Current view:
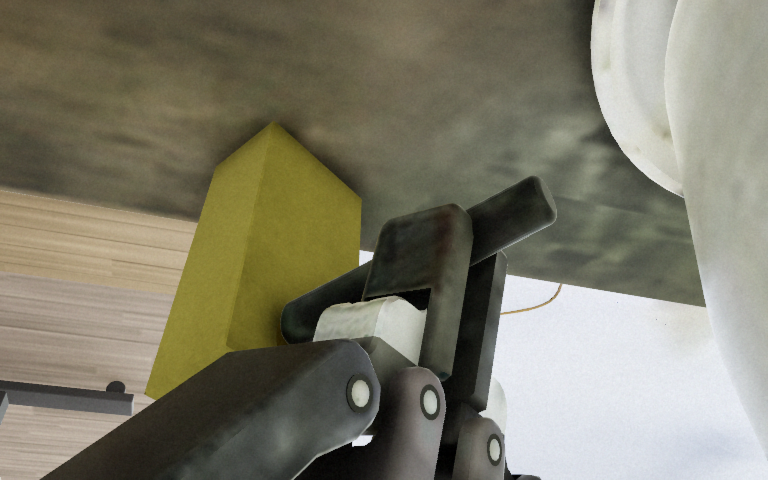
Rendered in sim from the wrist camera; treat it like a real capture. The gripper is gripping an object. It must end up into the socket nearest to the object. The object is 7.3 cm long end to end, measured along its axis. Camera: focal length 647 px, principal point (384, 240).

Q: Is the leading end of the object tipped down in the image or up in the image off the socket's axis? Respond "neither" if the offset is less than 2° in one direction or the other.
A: up
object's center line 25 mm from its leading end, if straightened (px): (364, 283)
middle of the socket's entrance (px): (295, 343)
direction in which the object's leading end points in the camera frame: [-0.79, 0.43, 0.43]
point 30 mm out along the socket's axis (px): (386, 291)

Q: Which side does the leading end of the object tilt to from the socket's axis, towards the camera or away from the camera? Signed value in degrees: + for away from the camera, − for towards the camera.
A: -0.4

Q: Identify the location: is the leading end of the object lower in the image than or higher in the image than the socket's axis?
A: higher

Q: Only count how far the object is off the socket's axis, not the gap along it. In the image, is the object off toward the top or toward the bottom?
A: Top
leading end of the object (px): (290, 327)
